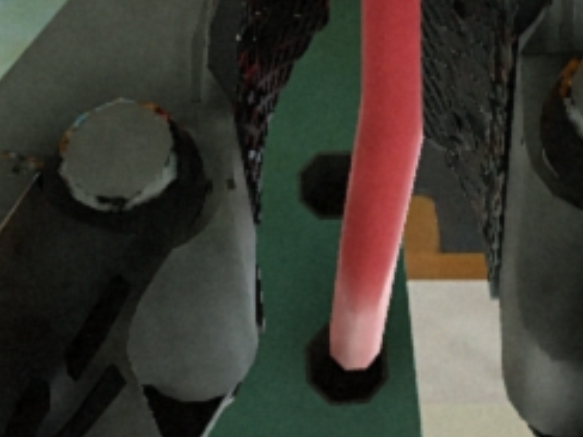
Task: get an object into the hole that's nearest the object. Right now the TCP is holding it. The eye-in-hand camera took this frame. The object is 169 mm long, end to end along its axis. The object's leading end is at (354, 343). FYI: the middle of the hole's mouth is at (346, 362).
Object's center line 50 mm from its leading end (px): (354, 203)
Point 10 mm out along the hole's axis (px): (345, 339)
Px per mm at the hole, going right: 5.6
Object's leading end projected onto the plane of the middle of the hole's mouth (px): (355, 361)
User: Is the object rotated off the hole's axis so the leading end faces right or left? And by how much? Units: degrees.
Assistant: Left, 0.9°
